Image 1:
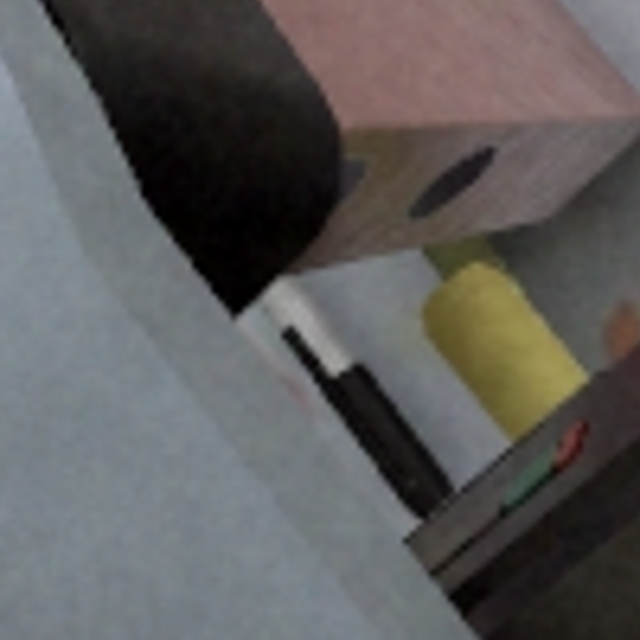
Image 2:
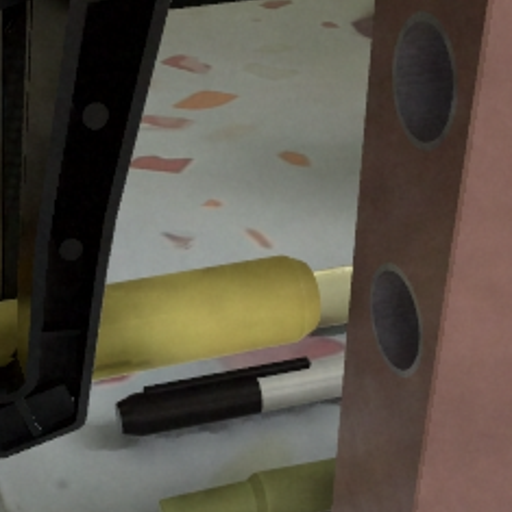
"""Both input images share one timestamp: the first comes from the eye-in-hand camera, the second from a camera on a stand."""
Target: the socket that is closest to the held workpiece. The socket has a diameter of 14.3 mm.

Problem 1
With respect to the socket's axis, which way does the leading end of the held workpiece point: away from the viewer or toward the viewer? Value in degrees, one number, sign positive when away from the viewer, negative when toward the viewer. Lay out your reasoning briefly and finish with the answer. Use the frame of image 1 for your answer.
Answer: If it were straight, the held workpiece would be seen about 80° from end-on
It's seen about 79° from end-on
Its back end leans 80 - 79 = 1° toward the viewer, so its leading end points away from the viewer
Answer: 1

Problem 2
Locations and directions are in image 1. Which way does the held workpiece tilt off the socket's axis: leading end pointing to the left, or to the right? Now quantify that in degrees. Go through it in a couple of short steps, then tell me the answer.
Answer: Leading end at (449, 286)
10 mm back along its center line: (498, 347)
If it were straight, that would be at (497, 348)
The difference has a component of 1.3 px to the right
At about 7.89 px/mm, that's 1.3 / 7.89 = 0.2 mm
Its back end leans asin(0.2 / 10) = 1° that way, so its leading end points to the left
Answer: left, 1 degree

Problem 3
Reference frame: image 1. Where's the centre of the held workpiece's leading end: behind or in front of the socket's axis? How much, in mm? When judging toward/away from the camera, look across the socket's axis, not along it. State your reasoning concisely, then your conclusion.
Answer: Image 1: leading end at (449, 286), socket at (451, 184)
Image 2: leading end at (307, 295), socket at (395, 320)
Let g be the gap along the axis, d the offset away from image 1's camera, and s the offset to the right in image 1
s ≈ -8.4 mm
In image 1 it looks 10.1 mm out along the axis: 0.97 g + 0.24 d + 0.01 s = 10.1
In image 2 it looks -5.9 mm across the axis (down is positive): 0.52 d + 0.85 s = -5.9
Solving: g = 9.9 mm, d = 2.4 mm
Answer: behind, 2.4 mm
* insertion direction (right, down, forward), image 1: [-0.61, -0.77, 0.20]
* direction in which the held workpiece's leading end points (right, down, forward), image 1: [-0.62, -0.76, 0.21]
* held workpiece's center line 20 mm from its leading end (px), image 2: (175, 318)
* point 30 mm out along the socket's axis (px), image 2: (190, 358)
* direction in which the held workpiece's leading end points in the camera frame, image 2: [0.95, -0.18, 0.26]
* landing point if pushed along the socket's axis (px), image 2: (369, 284)
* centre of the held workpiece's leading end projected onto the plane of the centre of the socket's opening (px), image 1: (403, 228)

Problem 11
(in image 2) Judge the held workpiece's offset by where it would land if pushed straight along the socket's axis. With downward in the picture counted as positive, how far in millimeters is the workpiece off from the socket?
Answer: -5.8 mm

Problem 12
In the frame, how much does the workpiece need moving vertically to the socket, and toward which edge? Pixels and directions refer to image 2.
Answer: 5.8 mm, toward the bottom edge
